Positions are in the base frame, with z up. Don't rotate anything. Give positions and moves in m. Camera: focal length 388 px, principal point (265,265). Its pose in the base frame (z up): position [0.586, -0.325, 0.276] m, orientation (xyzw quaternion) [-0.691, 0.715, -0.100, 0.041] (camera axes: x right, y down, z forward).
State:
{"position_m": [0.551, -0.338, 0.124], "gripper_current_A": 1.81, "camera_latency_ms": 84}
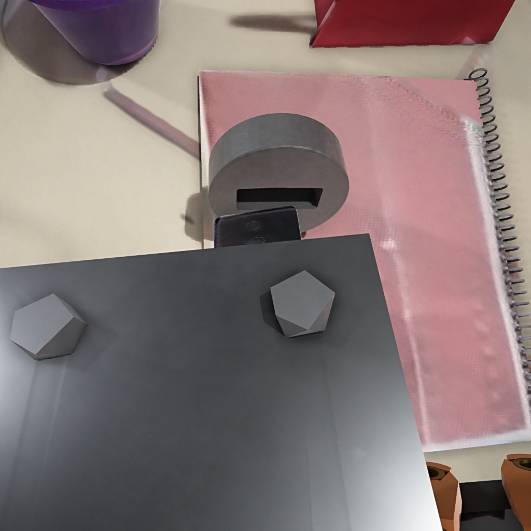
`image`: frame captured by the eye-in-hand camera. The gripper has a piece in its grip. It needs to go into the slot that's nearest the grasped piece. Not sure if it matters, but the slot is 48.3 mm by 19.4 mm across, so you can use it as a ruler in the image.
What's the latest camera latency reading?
84 ms

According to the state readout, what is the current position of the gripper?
[0.551, -0.338, 0.124]

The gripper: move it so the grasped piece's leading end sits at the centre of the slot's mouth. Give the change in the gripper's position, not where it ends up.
[0.015, -0.014, -0.009]

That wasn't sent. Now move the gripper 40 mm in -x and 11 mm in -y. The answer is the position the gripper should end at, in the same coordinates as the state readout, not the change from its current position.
[0.511, -0.349, 0.124]
